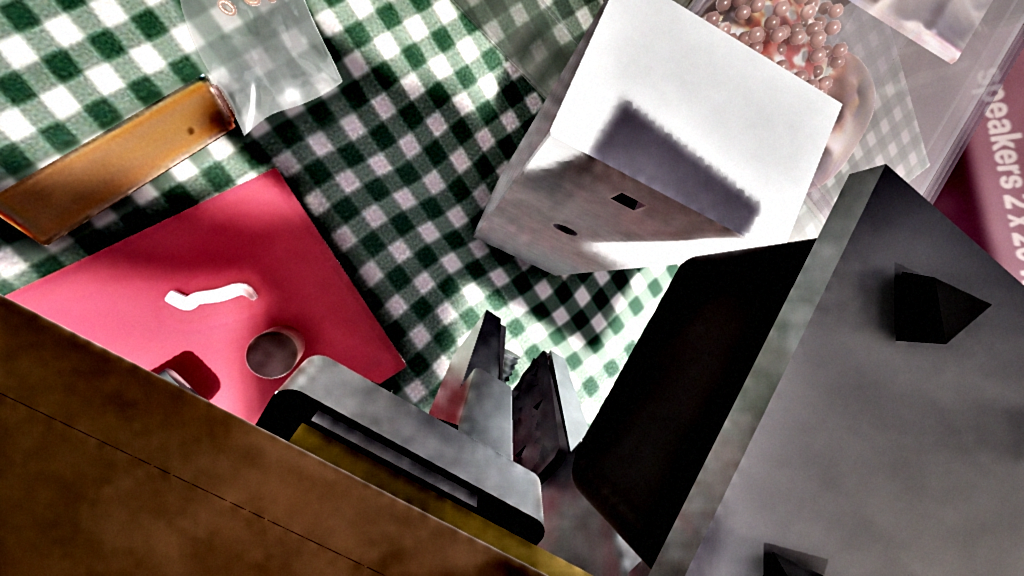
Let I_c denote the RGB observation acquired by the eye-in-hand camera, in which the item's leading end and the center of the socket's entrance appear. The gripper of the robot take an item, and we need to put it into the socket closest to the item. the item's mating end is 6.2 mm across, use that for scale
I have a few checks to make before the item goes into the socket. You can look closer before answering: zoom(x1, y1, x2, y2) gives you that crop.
zoom(420, 180, 670, 430)
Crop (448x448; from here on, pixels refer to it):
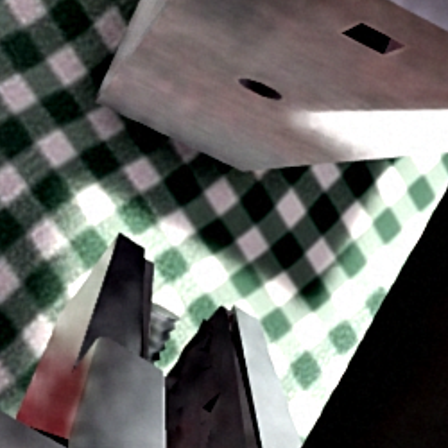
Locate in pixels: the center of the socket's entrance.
(260, 89)
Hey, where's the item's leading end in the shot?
(161, 309)
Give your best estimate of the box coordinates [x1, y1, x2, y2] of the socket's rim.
[237, 78, 282, 99]
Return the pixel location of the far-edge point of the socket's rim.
(257, 94)
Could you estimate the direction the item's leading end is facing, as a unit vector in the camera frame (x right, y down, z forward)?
[0.45, -0.89, -0.06]
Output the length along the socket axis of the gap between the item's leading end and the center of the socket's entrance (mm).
34.0
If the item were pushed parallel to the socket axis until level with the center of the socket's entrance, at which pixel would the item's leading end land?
(257, 92)
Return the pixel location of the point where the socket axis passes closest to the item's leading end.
(162, 311)
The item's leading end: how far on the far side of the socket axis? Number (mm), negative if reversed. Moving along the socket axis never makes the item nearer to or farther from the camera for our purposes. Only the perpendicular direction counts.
2.4
